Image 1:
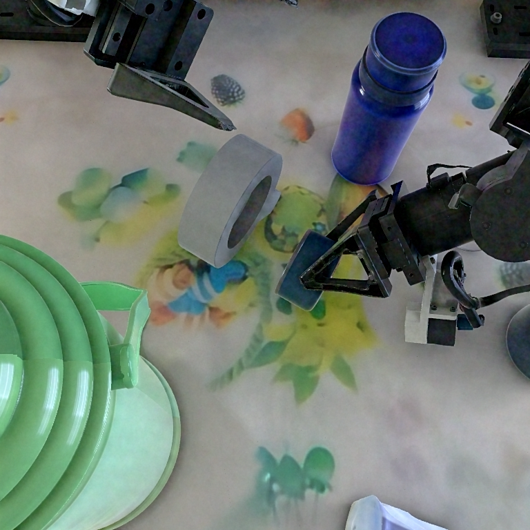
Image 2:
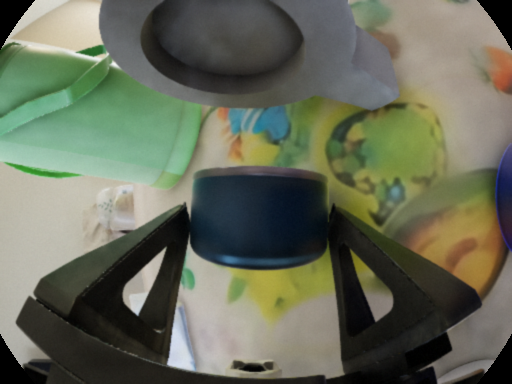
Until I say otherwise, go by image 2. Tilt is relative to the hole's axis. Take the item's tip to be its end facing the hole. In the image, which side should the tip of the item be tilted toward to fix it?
Right

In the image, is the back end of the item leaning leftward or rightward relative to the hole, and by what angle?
Rightward, 3°

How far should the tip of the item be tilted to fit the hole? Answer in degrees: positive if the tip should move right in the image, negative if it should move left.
+3°

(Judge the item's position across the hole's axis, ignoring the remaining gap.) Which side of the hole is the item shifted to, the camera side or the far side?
The far side, 30.5 mm.

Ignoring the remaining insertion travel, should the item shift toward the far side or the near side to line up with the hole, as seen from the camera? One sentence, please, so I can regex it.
It should shift toward the near side.

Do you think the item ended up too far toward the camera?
No

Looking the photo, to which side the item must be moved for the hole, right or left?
Left

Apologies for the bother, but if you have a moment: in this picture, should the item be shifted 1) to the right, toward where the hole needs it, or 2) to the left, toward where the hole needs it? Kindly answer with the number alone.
2

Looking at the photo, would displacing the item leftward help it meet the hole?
Yes
